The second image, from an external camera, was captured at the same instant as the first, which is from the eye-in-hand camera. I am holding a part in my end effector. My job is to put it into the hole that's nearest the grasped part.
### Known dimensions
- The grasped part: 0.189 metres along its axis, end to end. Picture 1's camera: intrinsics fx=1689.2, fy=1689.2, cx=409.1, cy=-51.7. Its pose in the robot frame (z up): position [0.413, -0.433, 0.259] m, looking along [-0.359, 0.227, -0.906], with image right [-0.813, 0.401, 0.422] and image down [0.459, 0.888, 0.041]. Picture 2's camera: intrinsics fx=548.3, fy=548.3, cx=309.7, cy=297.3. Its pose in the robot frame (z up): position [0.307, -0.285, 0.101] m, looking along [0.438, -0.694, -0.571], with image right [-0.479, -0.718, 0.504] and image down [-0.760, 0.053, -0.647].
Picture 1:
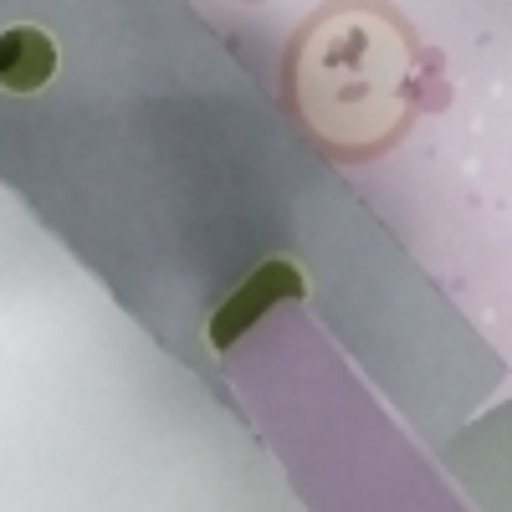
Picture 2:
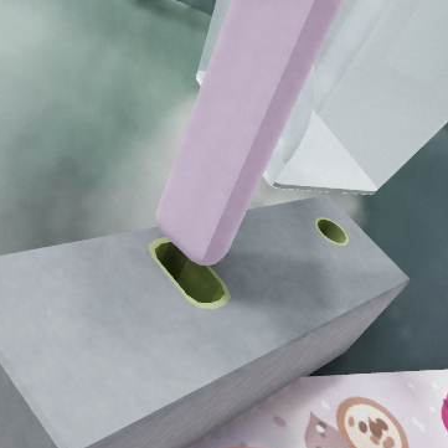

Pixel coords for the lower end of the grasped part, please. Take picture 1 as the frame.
[264, 337]
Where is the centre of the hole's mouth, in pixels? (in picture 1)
[257, 309]
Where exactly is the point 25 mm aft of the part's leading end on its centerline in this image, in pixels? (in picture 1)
[309, 402]
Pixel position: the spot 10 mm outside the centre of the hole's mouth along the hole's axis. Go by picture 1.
[282, 326]
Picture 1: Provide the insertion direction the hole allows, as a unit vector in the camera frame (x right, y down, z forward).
[-0.42, -0.04, 0.91]
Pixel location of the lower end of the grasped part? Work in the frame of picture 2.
[186, 246]
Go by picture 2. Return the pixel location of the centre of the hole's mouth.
[189, 271]
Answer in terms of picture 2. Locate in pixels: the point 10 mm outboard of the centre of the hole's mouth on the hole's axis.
[211, 234]
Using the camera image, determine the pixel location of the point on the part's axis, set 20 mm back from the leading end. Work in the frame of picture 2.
[224, 150]
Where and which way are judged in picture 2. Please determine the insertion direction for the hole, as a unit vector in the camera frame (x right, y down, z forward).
[-0.50, 0.65, 0.57]
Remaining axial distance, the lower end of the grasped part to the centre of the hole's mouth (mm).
4.9 mm
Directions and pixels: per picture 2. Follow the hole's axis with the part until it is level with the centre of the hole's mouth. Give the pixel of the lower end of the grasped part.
[176, 264]
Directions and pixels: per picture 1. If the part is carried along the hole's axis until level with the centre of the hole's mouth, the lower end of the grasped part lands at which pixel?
[252, 329]
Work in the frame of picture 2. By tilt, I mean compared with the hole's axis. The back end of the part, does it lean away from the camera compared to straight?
Yes
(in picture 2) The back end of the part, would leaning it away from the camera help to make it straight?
No
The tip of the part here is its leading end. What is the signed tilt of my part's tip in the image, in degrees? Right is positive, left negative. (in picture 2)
5.6°
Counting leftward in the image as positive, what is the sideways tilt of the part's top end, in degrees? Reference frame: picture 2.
5.6°
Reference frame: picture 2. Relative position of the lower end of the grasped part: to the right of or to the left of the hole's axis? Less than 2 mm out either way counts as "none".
Left
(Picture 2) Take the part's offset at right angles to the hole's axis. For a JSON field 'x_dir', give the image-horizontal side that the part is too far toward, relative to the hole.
left
